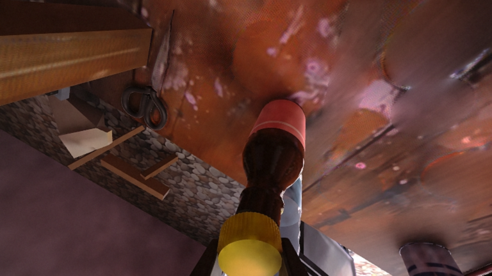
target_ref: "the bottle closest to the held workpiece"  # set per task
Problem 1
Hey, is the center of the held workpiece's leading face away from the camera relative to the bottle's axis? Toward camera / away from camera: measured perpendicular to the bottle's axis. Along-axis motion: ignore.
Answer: Yes

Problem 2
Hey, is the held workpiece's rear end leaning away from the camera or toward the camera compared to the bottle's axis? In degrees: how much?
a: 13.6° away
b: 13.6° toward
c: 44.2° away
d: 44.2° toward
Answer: b

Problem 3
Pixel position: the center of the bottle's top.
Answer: (256, 224)

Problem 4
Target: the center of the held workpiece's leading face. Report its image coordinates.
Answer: (250, 234)

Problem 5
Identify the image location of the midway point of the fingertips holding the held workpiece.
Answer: (250, 245)

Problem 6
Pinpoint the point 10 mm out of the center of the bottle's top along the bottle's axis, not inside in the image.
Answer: (251, 243)

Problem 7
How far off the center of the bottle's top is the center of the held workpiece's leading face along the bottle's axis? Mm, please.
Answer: 5.3 mm

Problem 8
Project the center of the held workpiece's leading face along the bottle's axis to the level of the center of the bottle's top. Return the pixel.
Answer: (252, 224)

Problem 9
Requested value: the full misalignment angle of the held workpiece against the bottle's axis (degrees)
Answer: 18.5°
